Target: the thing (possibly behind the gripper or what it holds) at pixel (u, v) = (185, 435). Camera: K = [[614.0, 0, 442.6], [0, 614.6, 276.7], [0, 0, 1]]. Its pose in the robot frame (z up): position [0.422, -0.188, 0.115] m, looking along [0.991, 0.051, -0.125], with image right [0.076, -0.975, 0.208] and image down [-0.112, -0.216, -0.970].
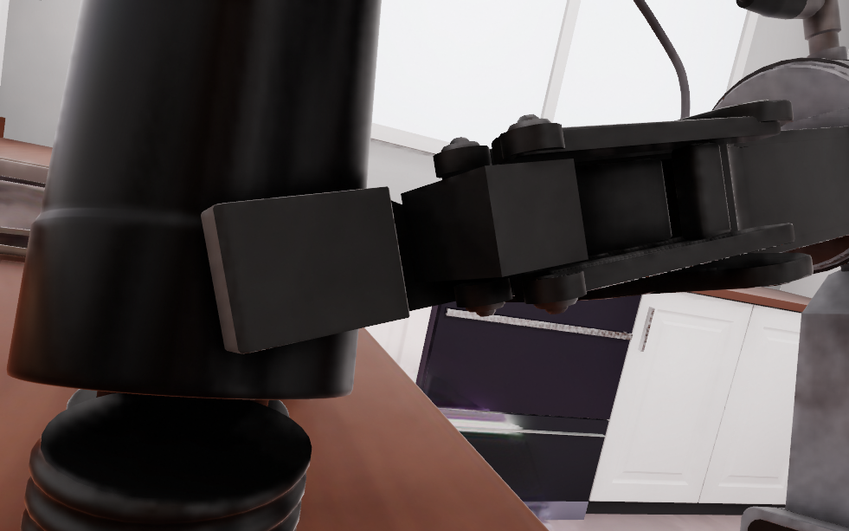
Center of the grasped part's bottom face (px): [195, 383]
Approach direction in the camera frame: [-0.21, 0.97, 0.13]
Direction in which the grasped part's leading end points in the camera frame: [-0.08, 0.99, -0.13]
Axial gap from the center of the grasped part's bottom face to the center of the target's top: 7.6 mm
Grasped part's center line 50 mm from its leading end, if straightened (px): [256, 13]
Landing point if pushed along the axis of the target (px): [186, 435]
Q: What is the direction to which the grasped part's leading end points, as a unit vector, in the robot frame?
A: [-0.24, -0.14, -0.96]
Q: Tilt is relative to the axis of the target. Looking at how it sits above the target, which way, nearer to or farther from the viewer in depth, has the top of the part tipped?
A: Away from the viewer
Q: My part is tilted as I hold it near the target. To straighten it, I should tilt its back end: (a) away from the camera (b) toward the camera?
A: b
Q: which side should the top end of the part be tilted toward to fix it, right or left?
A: right
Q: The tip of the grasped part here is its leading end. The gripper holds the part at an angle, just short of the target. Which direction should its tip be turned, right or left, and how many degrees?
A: Left, 2 degrees
